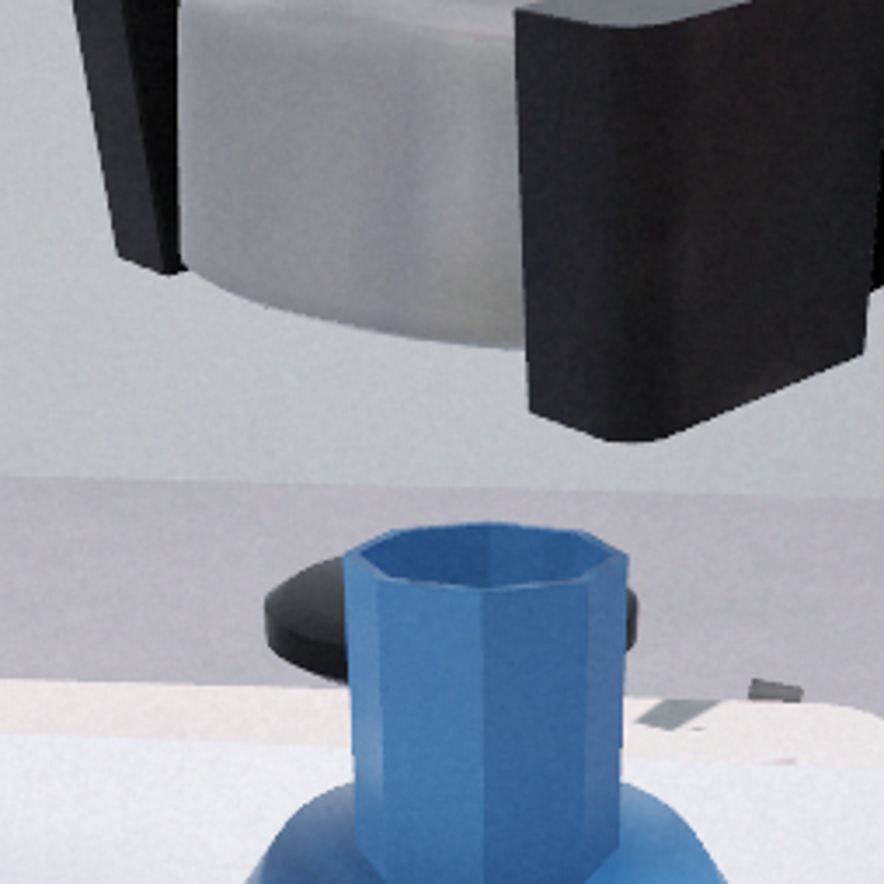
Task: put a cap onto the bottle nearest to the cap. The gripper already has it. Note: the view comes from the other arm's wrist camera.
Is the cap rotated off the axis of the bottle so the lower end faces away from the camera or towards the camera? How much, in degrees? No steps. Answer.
4° away
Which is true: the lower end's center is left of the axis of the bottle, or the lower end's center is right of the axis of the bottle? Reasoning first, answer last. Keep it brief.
Lower end at (469,284), bottle at (485,554)
Gap along the axis ≈ 16.1 mm
Pushed straight on, it lands at (472,560)
Its miss has a component of 12.9 px left
Scale that way ≈ 15.63 px/mm
Offset = 12.9 / 15.63 = 0.8 mm
Answer: left
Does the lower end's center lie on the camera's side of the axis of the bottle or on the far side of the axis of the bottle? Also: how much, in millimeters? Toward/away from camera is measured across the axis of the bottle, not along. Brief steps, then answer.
Lower end at (469,284), bottle at (485,554)
Gap along the axis ≈ 16.1 mm
Pushed straight on, it lands at (472,560)
Its miss has a component of 6.2 px towards the camera
Scale that way ≈ 3.95 px/mm
Offset = 6.2 / 3.95 = 1.6 mm
Answer: 1.6 mm to the camera's side
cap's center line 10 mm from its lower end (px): (483,92)
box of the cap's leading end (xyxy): [182, 225, 749, 357]
